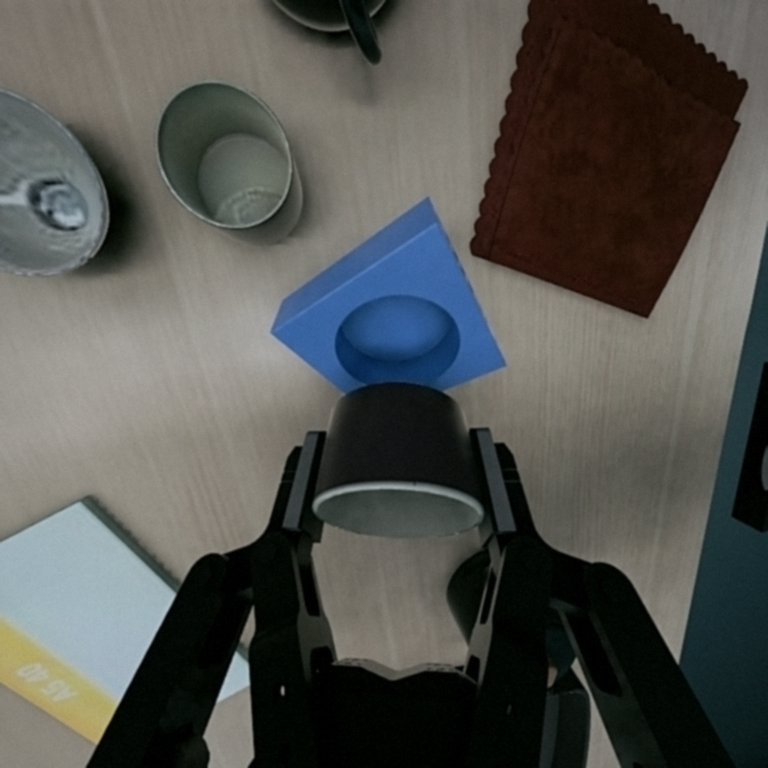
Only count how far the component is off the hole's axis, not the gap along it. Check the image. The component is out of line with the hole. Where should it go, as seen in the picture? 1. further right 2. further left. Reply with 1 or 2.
1
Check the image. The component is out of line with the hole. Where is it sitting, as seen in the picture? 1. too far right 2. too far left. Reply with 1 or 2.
2
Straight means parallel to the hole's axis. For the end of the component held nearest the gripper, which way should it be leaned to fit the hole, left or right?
right
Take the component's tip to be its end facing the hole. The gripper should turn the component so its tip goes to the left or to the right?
So the tip goes to the left.
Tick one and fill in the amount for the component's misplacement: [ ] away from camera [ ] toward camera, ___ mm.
Away from camera, 9.0 mm
